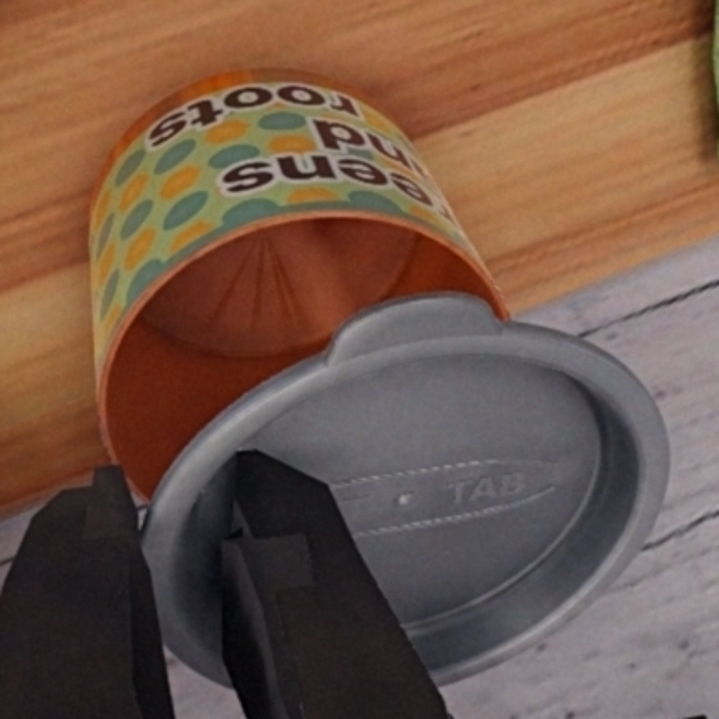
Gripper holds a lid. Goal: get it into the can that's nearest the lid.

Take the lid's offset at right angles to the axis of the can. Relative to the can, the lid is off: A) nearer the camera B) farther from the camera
A
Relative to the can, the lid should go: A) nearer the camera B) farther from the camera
B
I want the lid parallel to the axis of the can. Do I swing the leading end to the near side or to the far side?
far side
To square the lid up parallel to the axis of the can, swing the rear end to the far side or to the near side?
near side
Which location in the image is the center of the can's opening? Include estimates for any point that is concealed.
(316, 393)
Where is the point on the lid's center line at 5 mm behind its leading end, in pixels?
(414, 529)
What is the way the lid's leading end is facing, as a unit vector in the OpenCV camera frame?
[-0.27, -0.58, 0.77]
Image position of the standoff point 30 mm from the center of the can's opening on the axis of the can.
(356, 536)
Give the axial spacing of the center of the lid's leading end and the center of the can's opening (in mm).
33.0 mm
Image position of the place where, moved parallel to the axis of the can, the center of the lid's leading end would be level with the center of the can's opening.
(351, 344)
